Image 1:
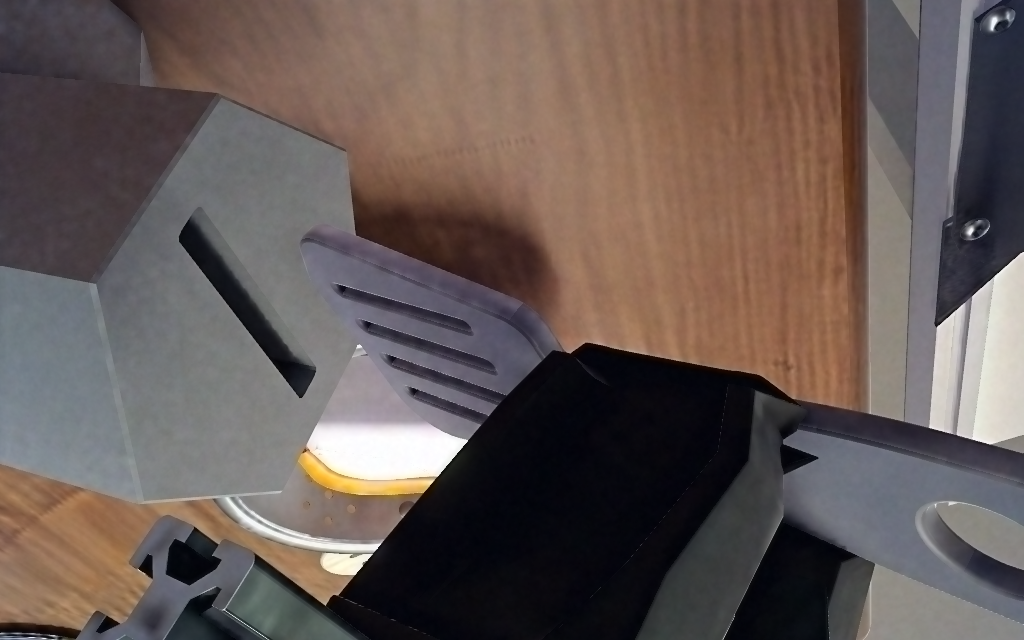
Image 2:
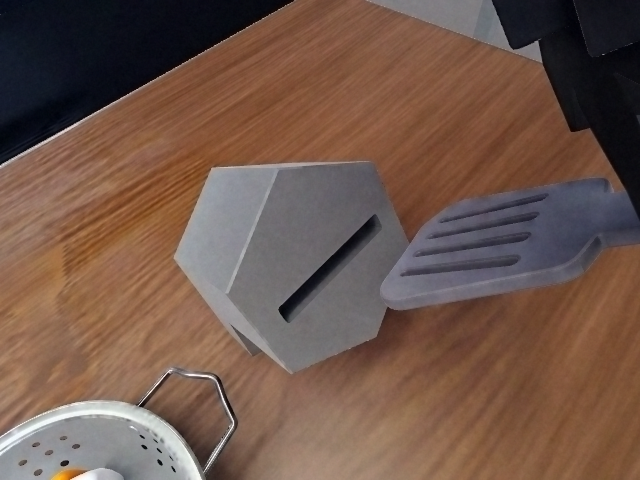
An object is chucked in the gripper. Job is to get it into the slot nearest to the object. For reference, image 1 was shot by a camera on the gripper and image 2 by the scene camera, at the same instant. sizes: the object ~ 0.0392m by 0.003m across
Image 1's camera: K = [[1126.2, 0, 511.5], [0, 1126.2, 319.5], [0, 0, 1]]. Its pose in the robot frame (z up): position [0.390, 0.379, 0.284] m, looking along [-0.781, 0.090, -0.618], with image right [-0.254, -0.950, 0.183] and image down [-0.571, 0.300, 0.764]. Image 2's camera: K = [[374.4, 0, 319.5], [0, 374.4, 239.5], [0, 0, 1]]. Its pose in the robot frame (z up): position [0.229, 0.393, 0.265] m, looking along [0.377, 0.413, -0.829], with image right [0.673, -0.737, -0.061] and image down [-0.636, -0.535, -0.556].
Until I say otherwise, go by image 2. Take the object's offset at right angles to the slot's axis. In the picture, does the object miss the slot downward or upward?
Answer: It misses upward in the picture.
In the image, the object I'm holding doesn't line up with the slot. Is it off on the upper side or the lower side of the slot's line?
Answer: upper
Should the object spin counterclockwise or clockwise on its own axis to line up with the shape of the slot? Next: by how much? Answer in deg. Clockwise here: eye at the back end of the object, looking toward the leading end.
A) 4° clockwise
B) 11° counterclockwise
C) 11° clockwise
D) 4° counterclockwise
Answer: D
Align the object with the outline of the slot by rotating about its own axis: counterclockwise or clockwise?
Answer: Counterclockwise
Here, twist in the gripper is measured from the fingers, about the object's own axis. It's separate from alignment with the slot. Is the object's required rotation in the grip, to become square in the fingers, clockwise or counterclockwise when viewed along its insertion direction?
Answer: Counterclockwise
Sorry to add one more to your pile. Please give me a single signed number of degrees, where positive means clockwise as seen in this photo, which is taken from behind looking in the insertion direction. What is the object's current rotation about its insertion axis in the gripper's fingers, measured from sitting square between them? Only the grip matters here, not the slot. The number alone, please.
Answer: 6
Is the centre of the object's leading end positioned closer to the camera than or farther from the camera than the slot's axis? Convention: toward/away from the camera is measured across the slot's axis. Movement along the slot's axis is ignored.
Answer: Farther
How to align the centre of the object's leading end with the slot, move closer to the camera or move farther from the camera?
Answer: Closer
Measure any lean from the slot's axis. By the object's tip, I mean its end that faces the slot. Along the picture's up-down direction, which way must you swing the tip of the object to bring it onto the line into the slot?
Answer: Upward
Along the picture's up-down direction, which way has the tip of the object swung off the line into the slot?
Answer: Downward
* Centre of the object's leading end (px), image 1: (353, 325)
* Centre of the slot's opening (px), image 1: (254, 310)
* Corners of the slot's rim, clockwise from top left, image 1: (198, 203), (317, 369), (301, 400), (176, 238)
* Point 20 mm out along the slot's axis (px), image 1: (366, 332)
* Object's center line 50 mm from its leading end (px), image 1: (649, 422)
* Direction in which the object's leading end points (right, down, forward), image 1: [-0.72, -0.20, 0.66]
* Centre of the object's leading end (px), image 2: (406, 253)
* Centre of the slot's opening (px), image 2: (334, 265)
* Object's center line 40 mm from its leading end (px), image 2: (601, 221)
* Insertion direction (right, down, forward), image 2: [-0.59, -0.15, 0.79]
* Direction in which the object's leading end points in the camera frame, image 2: [-0.61, 0.16, 0.78]
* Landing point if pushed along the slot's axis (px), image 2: (346, 239)
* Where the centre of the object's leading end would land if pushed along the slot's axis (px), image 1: (219, 300)
